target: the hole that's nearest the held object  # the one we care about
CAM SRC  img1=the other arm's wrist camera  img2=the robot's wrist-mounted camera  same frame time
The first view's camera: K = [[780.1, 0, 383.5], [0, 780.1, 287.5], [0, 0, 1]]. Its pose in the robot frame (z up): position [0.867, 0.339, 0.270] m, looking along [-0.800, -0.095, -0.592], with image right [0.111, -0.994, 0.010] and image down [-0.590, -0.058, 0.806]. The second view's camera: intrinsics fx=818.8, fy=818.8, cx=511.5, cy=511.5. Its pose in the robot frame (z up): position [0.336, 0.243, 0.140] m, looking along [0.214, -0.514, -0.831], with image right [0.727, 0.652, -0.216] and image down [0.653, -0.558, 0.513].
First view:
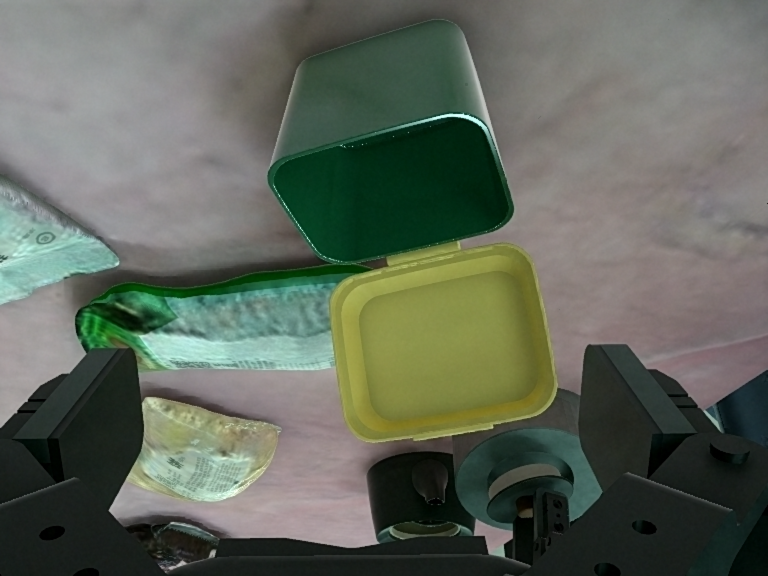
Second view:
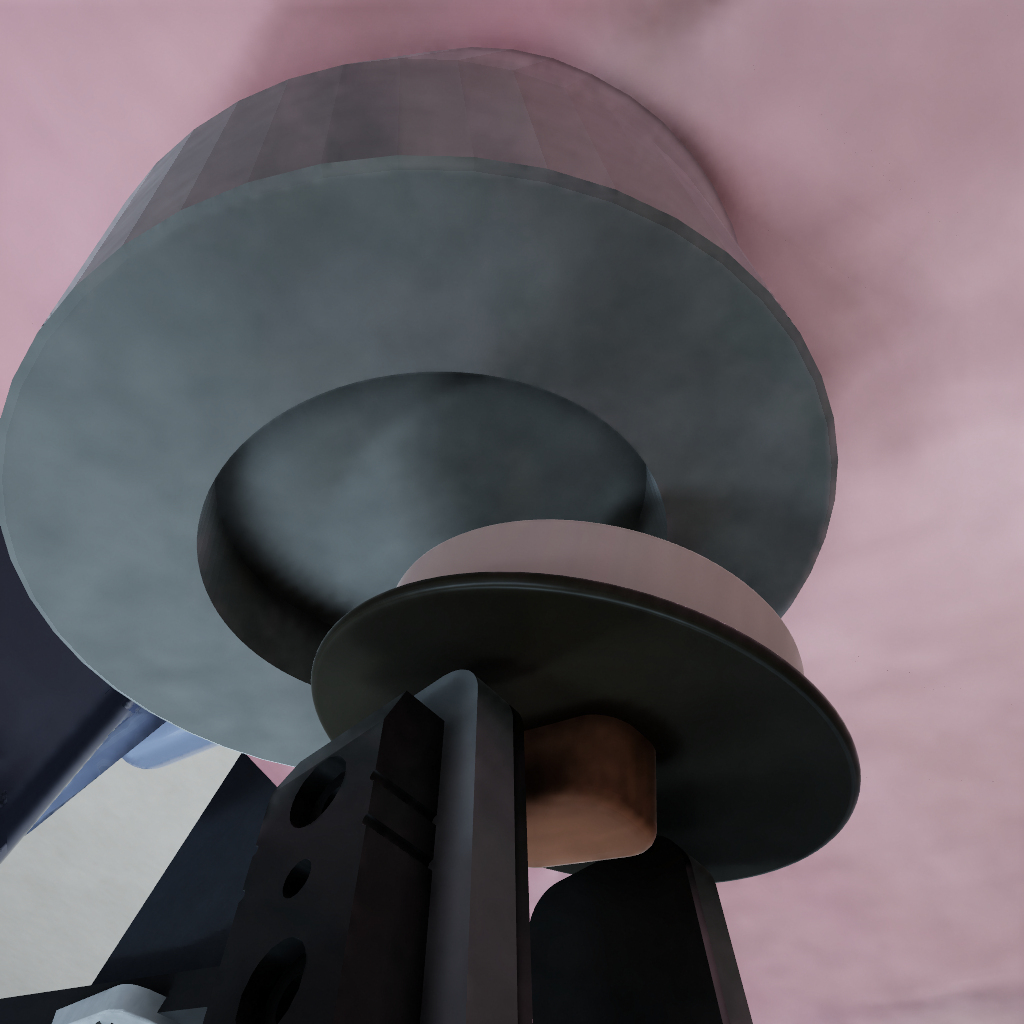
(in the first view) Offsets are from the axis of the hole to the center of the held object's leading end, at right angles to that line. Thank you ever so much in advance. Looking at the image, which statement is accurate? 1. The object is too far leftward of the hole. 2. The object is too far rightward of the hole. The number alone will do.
1
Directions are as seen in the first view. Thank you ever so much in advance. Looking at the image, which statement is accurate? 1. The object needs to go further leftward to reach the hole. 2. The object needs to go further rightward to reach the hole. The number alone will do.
2
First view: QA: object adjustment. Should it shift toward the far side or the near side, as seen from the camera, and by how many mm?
Far side, 17.1 mm
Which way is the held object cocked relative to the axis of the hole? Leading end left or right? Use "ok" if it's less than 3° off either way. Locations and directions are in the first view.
left
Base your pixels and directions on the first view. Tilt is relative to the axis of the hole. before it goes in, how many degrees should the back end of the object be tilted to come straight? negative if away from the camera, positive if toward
+16.0°
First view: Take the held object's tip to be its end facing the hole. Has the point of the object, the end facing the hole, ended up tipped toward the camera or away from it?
Toward the camera
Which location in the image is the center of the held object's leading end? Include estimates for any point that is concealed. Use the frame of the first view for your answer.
[523, 483]
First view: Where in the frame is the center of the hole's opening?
[530, 482]
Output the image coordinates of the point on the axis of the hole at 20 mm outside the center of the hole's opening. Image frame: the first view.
[534, 504]
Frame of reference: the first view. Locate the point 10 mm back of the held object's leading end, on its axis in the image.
[528, 496]
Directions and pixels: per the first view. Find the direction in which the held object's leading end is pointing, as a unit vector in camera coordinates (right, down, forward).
[-0.20, -0.71, 0.67]
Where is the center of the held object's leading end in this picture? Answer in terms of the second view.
[587, 663]
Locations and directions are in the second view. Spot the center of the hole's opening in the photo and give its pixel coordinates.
[439, 569]
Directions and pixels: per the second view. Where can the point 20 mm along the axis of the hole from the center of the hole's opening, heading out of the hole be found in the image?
[444, 695]
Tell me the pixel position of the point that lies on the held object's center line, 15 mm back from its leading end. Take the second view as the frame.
[564, 774]
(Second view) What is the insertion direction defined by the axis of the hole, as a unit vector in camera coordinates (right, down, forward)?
[-0.09, -0.66, 0.74]
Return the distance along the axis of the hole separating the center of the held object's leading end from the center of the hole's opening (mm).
15.2 mm
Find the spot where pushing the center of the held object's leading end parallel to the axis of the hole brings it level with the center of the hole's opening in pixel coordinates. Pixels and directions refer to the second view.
[569, 574]
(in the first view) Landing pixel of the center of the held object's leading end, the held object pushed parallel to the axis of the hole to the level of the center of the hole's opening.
[521, 466]
